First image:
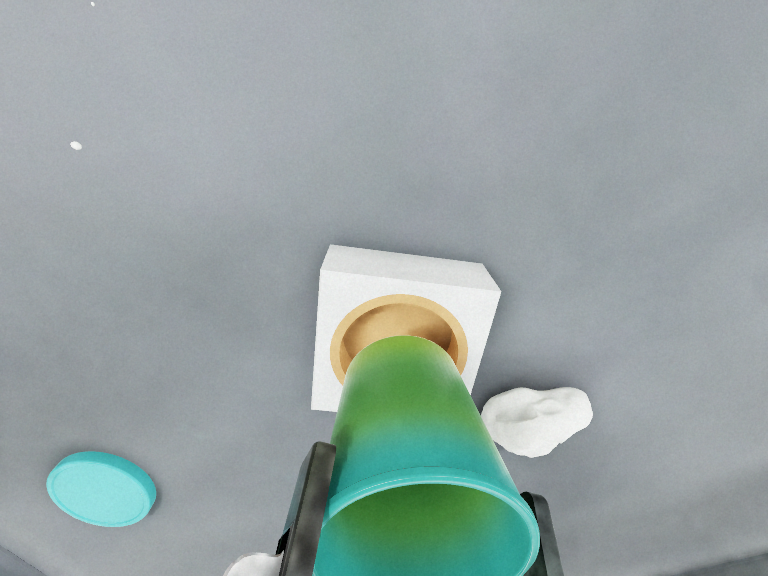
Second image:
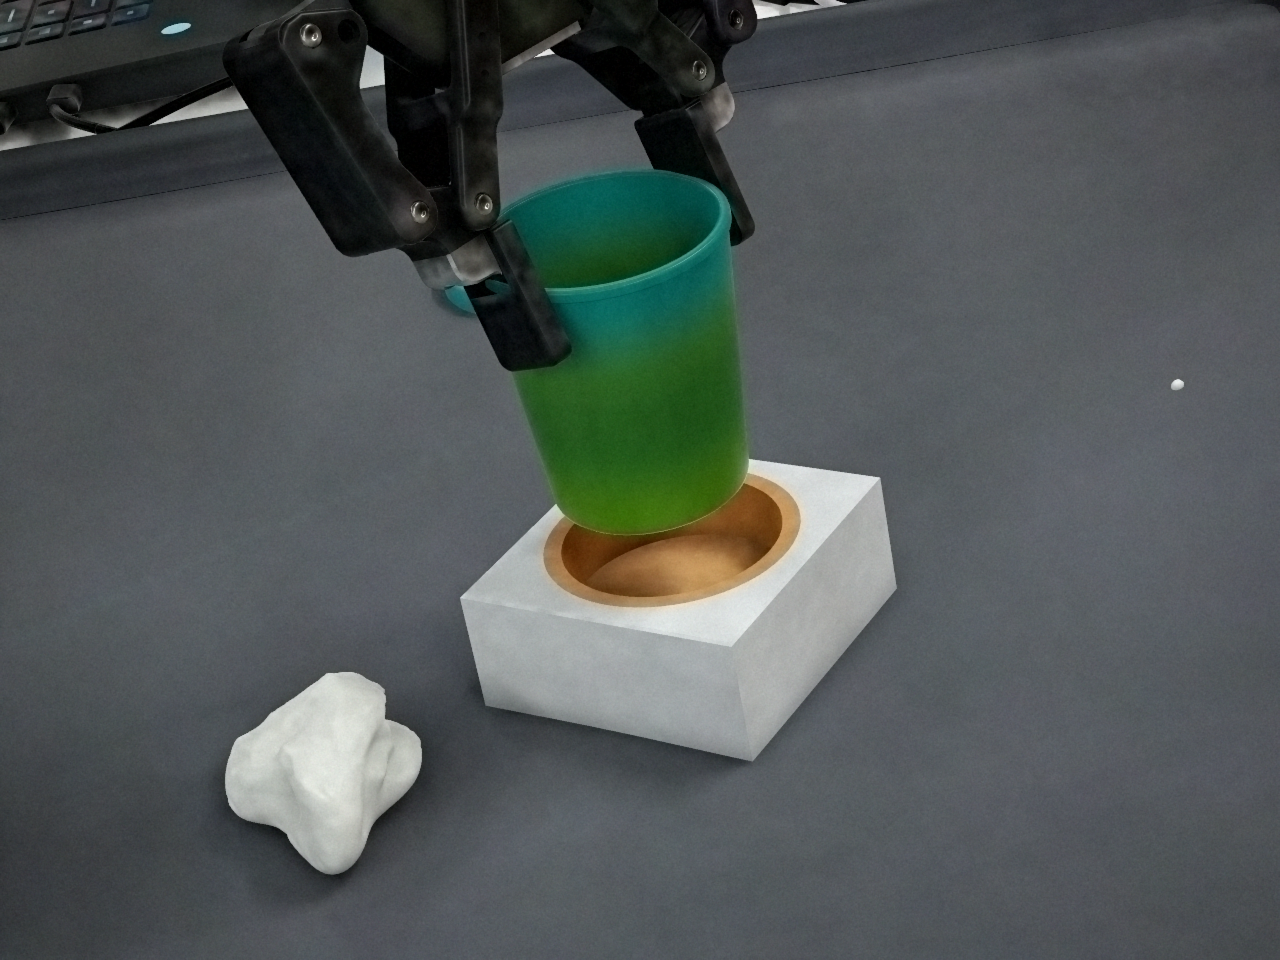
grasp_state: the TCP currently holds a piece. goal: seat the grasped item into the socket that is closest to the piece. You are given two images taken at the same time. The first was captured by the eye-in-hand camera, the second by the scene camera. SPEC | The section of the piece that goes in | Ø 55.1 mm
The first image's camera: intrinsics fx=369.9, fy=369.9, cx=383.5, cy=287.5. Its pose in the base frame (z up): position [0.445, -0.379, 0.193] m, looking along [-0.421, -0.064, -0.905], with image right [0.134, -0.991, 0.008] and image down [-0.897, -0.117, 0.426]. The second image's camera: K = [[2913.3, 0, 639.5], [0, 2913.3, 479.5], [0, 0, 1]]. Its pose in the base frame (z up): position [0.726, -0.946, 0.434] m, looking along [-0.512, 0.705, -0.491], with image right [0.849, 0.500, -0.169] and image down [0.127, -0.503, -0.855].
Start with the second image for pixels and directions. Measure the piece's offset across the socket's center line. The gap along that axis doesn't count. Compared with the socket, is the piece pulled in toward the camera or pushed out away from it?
Pushed out

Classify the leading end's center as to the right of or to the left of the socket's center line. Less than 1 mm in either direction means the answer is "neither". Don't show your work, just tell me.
left

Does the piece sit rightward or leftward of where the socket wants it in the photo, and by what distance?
Leftward, 2.3 mm

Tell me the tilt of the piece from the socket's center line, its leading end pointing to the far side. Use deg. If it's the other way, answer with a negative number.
1

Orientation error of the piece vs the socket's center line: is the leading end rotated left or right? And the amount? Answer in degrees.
1° right
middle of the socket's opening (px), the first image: [398, 356]
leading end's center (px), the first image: [401, 380]
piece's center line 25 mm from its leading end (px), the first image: [405, 420]
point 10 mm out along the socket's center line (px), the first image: [399, 368]
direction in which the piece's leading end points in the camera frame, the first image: [-0.03, -0.43, 0.90]
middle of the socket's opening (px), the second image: [671, 535]
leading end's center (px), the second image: [652, 484]
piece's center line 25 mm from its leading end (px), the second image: [635, 403]
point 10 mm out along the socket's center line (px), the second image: [665, 503]
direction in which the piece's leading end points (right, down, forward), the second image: [0.18, 0.84, 0.51]
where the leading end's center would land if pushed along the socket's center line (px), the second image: [662, 535]
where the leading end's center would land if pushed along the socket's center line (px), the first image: [399, 359]
